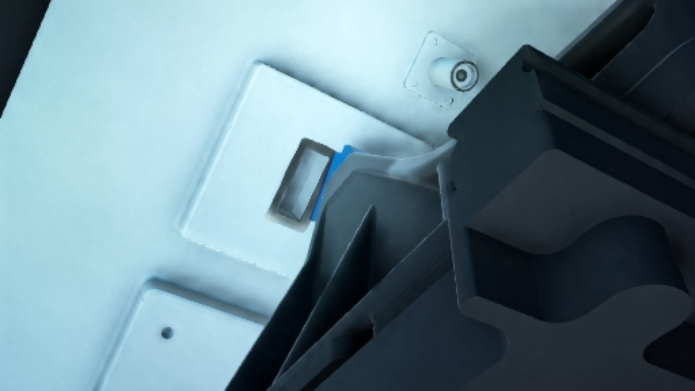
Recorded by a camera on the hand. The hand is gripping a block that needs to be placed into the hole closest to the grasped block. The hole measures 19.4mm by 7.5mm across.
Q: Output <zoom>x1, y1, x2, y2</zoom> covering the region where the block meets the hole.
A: <zoom>250, 90, 410, 250</zoom>
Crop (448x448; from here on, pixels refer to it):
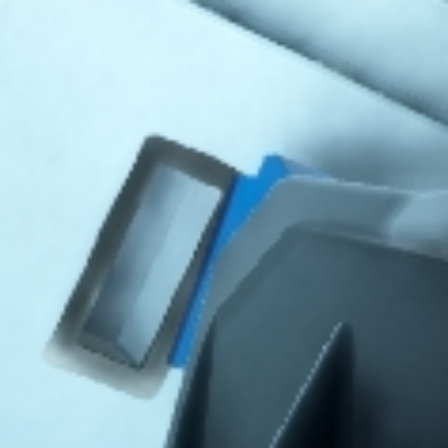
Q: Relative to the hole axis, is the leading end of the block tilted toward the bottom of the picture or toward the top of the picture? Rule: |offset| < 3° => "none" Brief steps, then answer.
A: Leading end at (229, 281)
10 mm back along its center line: (270, 285)
If it were straight, that would be at (262, 306)
The difference has a component of 19.9 px toward the top of the picture
At about 11.09 px/mm, that's 19.9 / 11.09 = 1.8 mm
Its rear end leans asin(1.8 / 10) = 10° that way, so its leading end points toward the bottom of the picture
Answer: down
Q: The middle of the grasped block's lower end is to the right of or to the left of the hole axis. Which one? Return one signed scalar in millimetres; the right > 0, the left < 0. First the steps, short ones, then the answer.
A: Leading end at (229, 281), hole at (150, 268)
Gap along the axis ≈ 12.0 mm
Pushed straight in, it lands at (193, 253)
Its miss has a component of 43.6 px to the right
Scale that way ≈ 10.0 px/mm
Offset = 43.6 / 10.0 = 4.4 mm
Answer: 4.4
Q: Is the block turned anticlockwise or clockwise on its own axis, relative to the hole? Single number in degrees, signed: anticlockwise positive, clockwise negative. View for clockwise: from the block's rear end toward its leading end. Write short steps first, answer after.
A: Across its leading end, its midline runs from (195, 375) to (262, 187)
Matched to the hole, that would run from (192, 374) to (265, 188)
So it's rolled about 2° anticlockwise
Answer: 2
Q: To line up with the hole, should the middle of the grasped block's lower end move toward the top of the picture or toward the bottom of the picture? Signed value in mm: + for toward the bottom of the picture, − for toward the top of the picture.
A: 1.1
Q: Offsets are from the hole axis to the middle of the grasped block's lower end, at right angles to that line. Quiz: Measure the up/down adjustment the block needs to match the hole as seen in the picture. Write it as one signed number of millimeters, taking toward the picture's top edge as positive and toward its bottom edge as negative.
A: -1.1 mm
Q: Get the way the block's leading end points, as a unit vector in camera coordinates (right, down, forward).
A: [-0.38, -0.04, 0.92]
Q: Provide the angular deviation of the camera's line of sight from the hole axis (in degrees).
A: 19
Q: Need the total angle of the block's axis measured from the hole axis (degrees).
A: 11
